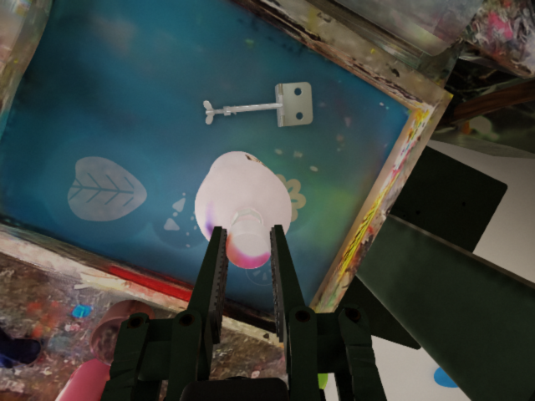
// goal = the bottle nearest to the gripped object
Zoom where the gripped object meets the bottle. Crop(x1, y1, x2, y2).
crop(200, 180, 300, 280)
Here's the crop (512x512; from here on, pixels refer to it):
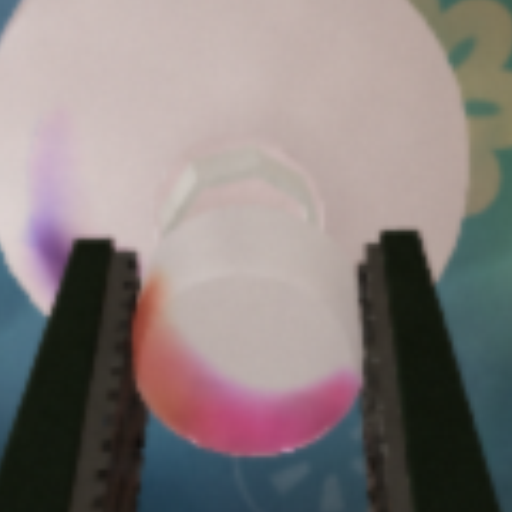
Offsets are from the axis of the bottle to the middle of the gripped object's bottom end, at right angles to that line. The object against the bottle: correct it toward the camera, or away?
toward the camera
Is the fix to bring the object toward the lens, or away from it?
Toward the lens, 2 mm.
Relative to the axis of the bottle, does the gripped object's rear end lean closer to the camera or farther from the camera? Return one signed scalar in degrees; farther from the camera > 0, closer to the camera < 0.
7
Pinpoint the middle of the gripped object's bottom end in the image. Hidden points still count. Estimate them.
(251, 302)
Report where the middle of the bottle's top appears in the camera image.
(245, 246)
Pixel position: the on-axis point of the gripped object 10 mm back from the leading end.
(249, 341)
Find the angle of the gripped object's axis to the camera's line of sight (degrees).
27
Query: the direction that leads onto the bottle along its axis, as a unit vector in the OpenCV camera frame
[-0.13, -0.20, 0.97]
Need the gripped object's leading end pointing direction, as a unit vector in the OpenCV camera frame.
[-0.04, -0.34, 0.94]
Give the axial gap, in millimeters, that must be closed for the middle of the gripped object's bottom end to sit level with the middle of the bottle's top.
17 mm
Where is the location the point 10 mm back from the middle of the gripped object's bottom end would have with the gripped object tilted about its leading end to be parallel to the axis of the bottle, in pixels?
(257, 330)
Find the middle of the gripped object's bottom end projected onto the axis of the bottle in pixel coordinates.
(254, 286)
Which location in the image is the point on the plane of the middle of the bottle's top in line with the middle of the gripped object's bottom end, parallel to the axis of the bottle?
(241, 261)
